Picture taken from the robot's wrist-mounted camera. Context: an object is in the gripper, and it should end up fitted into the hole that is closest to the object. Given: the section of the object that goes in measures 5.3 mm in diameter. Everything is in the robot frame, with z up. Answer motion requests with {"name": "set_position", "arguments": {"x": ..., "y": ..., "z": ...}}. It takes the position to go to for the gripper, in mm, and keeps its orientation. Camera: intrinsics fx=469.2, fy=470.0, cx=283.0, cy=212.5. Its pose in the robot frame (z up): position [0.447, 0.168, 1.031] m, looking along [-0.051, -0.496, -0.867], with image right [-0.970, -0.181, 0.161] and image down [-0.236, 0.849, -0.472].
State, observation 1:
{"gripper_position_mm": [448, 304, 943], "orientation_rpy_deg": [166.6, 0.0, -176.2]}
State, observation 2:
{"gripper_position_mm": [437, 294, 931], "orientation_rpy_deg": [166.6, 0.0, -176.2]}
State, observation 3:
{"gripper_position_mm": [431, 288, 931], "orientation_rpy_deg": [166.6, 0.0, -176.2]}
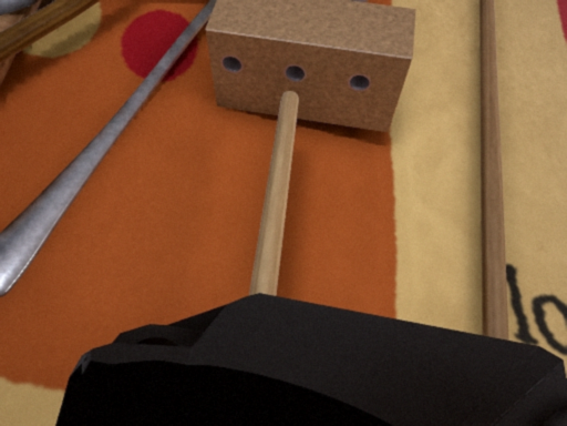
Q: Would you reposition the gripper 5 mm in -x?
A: {"name": "set_position", "arguments": {"x": 426, "y": 288, "z": 931}}
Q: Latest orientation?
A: [166.6, 0.0, -176.2]
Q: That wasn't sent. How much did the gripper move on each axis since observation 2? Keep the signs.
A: [-6, -6, 0]
